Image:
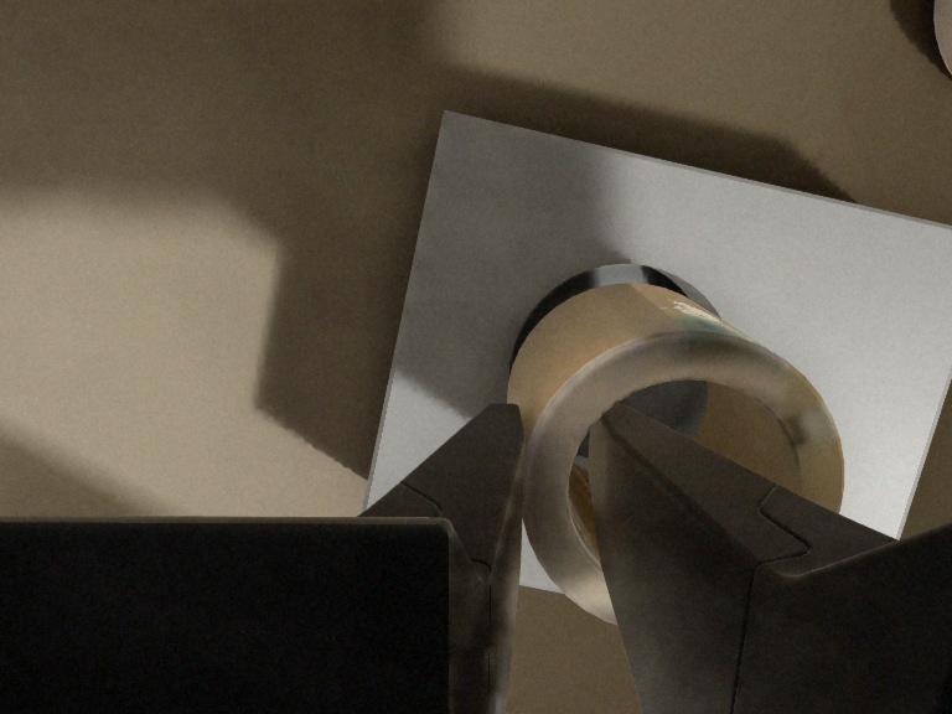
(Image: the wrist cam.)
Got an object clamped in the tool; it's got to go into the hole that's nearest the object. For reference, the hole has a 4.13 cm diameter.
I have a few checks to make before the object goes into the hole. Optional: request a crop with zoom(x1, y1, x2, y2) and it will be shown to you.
zoom(350, 210, 790, 650)
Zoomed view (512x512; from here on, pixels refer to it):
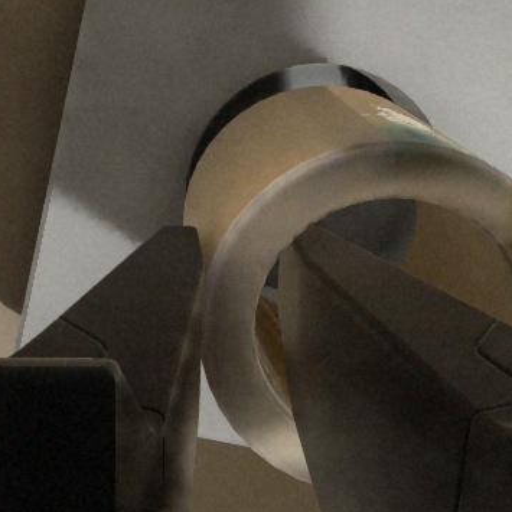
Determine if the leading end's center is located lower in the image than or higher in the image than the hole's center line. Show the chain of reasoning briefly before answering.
Leading end at (320, 221), hole at (317, 195)
Gap along the axis ≈ 11.5 mm
Pushed straight in, it lands at (306, 205)
Its miss has a component of 9.4 px down in the image
Scale that way ≈ 6.25 px/mm
Offset = 9.4 / 6.25 = 1.5 mm
Answer: lower
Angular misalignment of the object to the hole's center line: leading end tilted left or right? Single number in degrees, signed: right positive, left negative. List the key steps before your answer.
Leading end at (320, 221)
10 mm back along its center line: (333, 242)
If it were straight, that would be at (334, 238)
The difference has a component of 0.9 px left
At about 7.37 px/mm, that's 0.9 / 7.37 = 0.1 mm
Its tail end leans asin(0.1 / 10) = 1° that way, so its leading end points right
Answer: 1
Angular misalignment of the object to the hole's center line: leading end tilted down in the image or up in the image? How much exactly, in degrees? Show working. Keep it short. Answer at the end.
Leading end at (320, 221)
10 mm back along its center line: (333, 242)
If it were straight, that would be at (334, 238)
The difference has a component of 3.9 px down in the image
At about 7.2 px/mm, that's 3.9 / 7.2 = 0.5 mm
Its tail end leans asin(0.5 / 10) = 3° that way, so its leading end points up in the image
Answer: up, 3°
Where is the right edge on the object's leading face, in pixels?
(457, 221)
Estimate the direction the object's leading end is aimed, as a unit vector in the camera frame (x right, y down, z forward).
[0.00, -0.23, 0.97]
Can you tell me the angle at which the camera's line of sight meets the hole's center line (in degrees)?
16°
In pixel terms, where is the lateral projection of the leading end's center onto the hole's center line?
(332, 211)
